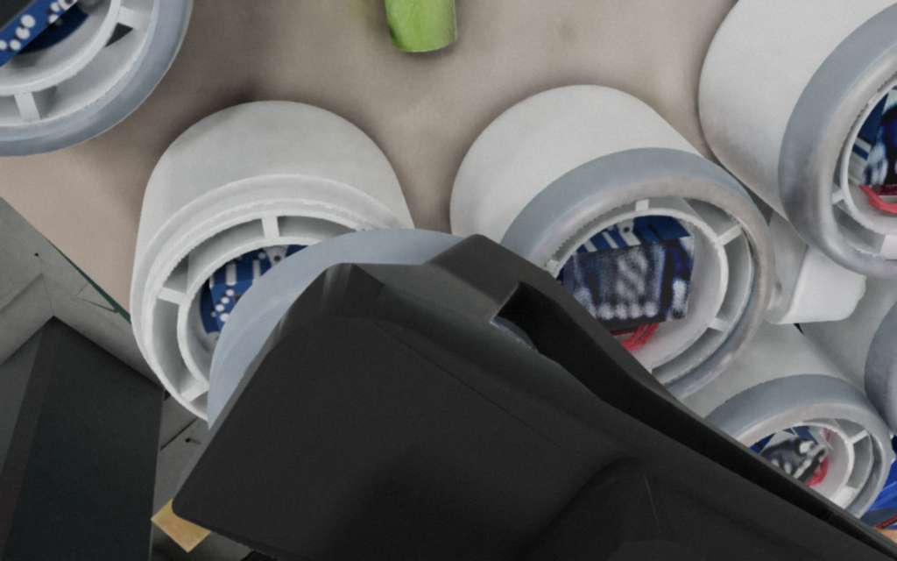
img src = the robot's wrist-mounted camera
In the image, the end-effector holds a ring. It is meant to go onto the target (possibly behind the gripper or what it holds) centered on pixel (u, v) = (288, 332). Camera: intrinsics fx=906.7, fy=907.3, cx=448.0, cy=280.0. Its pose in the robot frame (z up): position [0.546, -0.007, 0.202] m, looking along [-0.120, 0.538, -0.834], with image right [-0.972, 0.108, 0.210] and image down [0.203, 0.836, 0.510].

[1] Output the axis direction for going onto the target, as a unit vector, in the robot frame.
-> [0.00, 0.00, -1.00]
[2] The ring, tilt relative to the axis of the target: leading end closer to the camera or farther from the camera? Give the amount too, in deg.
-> Farther, 2 deg
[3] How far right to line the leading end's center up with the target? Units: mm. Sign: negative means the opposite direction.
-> -17.1
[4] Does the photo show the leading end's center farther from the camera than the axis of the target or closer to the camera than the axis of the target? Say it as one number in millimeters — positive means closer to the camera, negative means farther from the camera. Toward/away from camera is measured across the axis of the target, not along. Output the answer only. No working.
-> 3.9
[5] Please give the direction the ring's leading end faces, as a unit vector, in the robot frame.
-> [-0.18, 0.04, -0.98]
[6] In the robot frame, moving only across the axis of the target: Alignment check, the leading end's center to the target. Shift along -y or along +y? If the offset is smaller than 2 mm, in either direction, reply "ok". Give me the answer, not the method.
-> +y
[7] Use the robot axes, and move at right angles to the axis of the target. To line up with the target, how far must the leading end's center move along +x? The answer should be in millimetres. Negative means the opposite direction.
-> 17.2
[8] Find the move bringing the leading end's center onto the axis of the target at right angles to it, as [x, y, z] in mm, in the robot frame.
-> [17.2, 3.5, 0.0]
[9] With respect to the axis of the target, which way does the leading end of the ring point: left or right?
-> Right
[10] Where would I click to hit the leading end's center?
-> [400, 392]
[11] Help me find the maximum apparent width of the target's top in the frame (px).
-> 279 px
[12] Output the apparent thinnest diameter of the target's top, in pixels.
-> 227 px
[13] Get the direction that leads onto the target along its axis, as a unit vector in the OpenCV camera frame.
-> [-0.21, -0.51, 0.83]
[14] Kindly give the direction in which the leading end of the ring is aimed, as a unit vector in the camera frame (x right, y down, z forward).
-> [-0.02, -0.50, 0.86]
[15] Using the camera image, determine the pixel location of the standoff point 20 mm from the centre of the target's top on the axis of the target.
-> [295, 398]
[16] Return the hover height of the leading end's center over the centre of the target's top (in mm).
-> 28.7 mm
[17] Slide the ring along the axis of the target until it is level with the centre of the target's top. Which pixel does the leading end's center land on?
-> [375, 298]
